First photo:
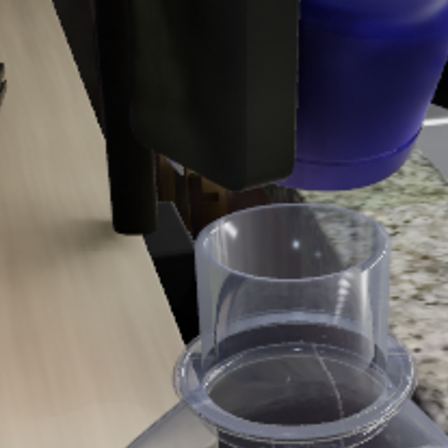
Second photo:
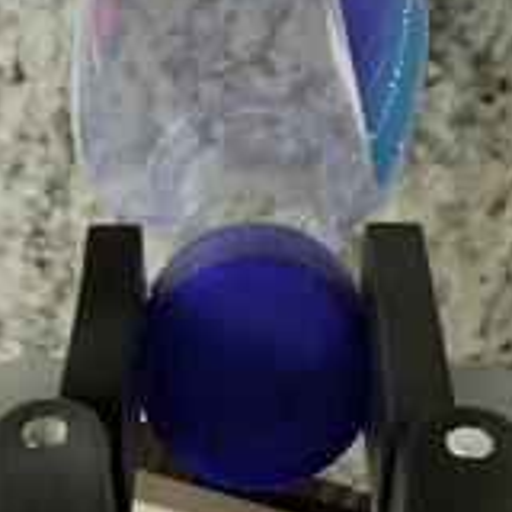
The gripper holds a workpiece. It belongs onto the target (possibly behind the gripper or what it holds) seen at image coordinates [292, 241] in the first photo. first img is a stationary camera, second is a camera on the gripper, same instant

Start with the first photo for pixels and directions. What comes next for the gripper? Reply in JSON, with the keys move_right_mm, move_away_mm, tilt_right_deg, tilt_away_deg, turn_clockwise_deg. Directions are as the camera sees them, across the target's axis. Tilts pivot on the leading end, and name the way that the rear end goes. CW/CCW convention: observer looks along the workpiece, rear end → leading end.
{"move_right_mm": -0.2, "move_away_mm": -0.3, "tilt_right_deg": -14, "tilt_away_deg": 18, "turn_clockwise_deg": 0}
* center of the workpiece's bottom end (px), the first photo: (292, 107)
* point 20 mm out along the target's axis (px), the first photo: (290, 87)
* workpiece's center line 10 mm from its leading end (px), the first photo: (313, 37)
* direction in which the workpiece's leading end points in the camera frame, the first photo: [-0.21, 0.63, 0.74]
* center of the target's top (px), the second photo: (254, 256)
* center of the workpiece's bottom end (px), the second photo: (254, 331)
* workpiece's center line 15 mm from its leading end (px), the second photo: (256, 365)
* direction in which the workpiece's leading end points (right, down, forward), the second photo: [0.05, -0.24, 0.97]
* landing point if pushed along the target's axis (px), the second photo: (251, 256)
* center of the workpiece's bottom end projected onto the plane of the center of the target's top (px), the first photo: (293, 240)
